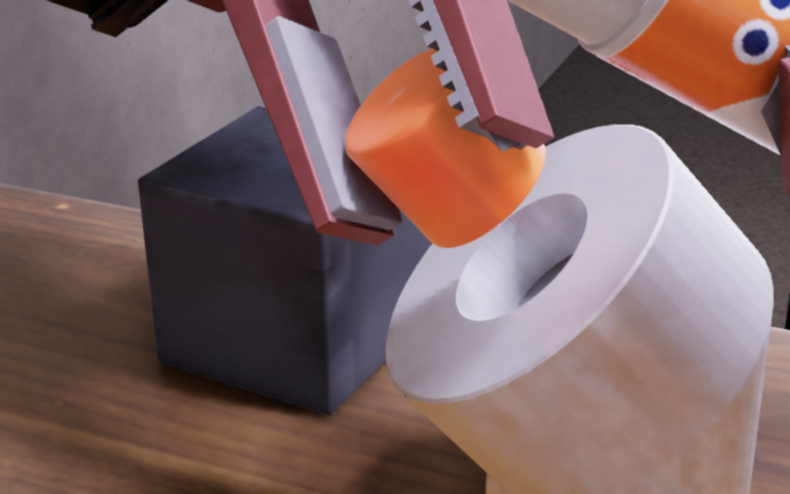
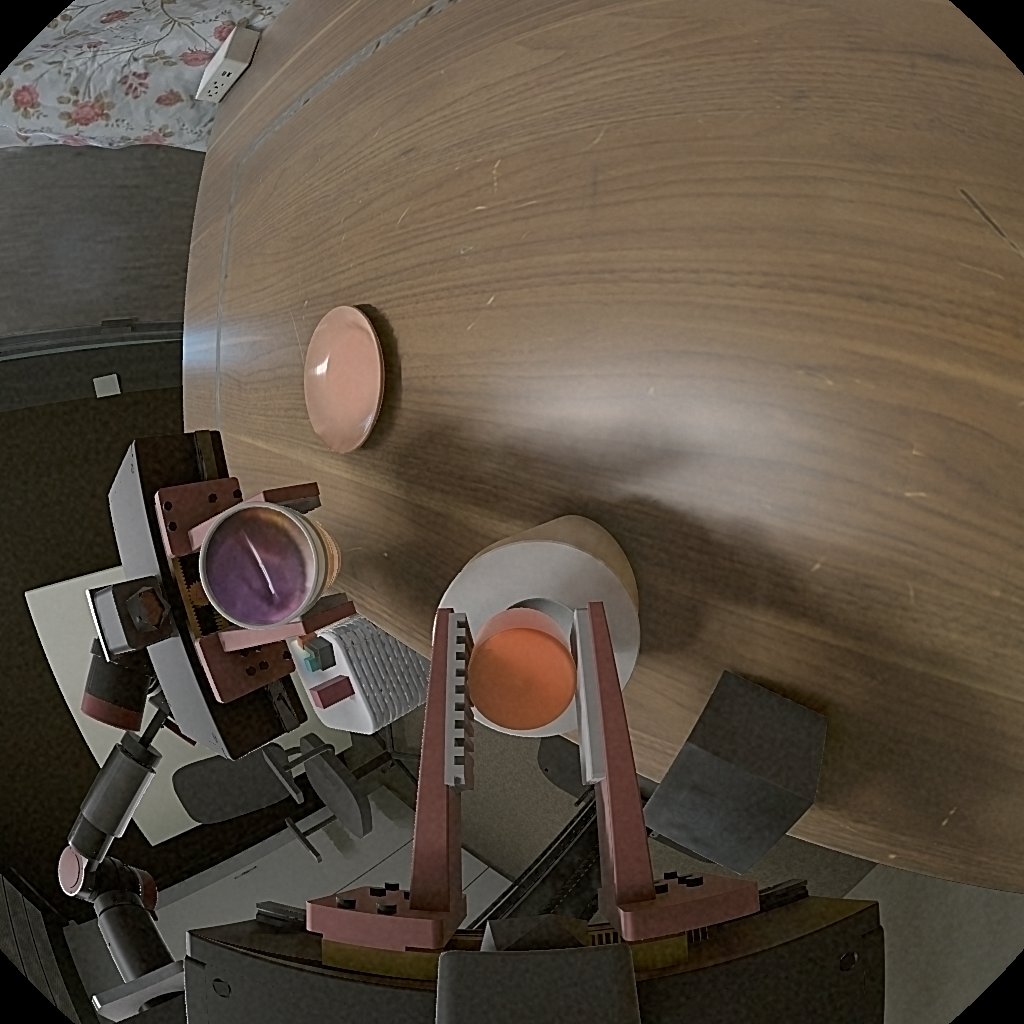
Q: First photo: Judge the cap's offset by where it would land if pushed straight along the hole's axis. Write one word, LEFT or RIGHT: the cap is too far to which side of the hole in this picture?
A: RIGHT

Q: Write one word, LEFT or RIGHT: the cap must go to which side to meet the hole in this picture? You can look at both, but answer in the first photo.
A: LEFT

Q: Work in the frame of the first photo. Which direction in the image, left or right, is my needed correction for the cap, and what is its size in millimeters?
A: Left, 4 mm

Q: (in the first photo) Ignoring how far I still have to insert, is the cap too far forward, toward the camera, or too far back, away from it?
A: It's too far forward.

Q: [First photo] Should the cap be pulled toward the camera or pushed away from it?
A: pushed

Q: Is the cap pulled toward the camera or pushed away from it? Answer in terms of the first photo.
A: pulled
